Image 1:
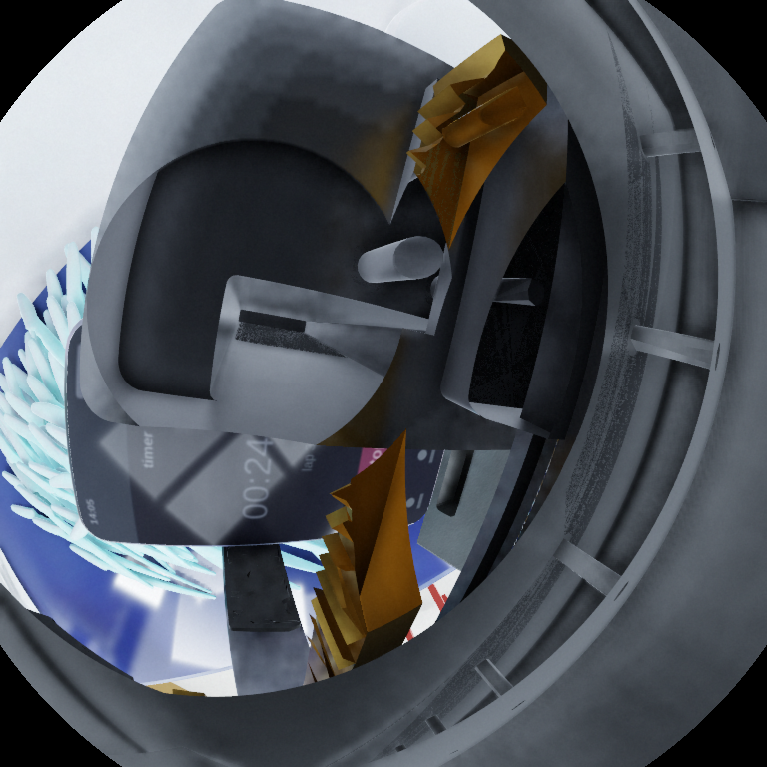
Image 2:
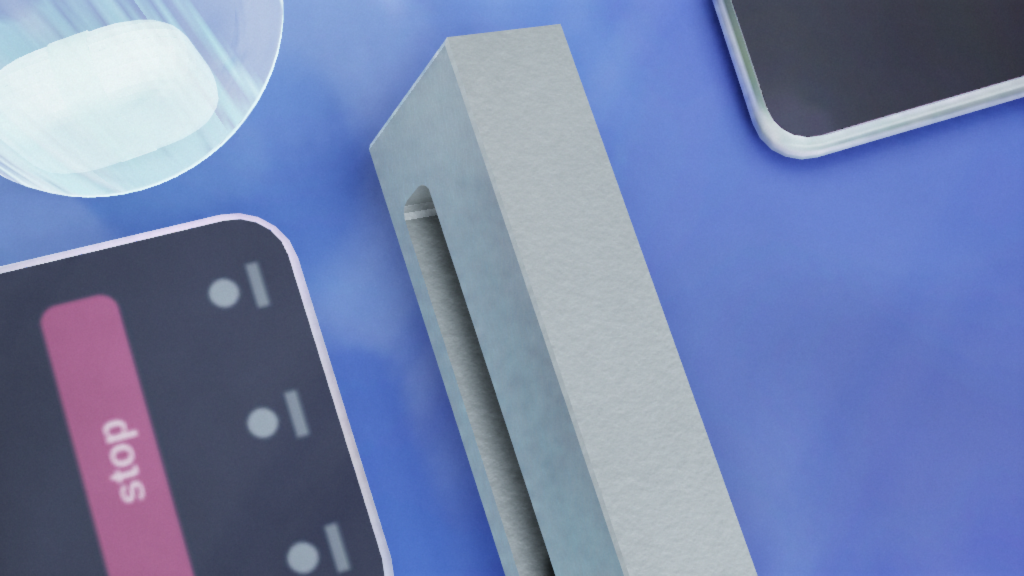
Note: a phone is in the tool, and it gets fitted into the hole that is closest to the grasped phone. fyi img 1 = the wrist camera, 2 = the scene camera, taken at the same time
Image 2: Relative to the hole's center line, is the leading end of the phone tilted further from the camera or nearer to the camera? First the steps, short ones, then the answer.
If it were straight, the phone would be seen about 69° from end-on
It's seen about 80° from end-on
Its rear end leans 80 - 69 = 11° further from the camera, so its leading end points nearer to the camera
Final answer: Nearer
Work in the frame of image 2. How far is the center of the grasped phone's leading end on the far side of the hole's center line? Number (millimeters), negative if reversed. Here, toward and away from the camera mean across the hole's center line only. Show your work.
Image 2: leading end at (342, 407), hole at (478, 396)
Image 1: leading end at (439, 450), hole at (463, 449)
Let g be the gap along the axis, d the offset away from image 2's camera, and s the offset downward in image 2
s ≈ -3.4 mm
In image 2 it looks 23.8 mm out along the axis: 0.9 g + 0.43 d = 23.8
In image 1 it looks -1.4 mm across the axis (down is positive): -0.66 d + 0.75 s = -1.4
Solving: g = 27.3 mm, d = -1.7 mm
Final answer: -1.7
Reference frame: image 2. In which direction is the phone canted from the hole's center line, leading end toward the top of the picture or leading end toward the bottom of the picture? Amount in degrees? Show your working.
Leading end at (342, 407)
50 mm back along its center line: (56, 485)
If it were straight, that would be at (58, 469)
The difference has a component of 15.3 px toward the bottom of the picture
At about 6.09 px/mm, that's 15.3 / 6.09 = 2.5 mm
Its rear end leans asin(2.5 / 50) = 3° that way, so its leading end points toward the top of the picture
Final answer: Up, 3°
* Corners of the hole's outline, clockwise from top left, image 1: (470, 373), (492, 378), (454, 519), (435, 508)
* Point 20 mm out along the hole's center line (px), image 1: (442, 452)
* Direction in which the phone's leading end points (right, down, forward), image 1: [0.83, 0.10, 0.55]
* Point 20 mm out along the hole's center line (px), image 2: (379, 419)
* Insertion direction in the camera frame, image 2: [0.87, -0.17, 0.46]
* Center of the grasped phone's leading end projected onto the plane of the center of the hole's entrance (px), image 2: (478, 377)
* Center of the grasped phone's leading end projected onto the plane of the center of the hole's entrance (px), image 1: (468, 445)
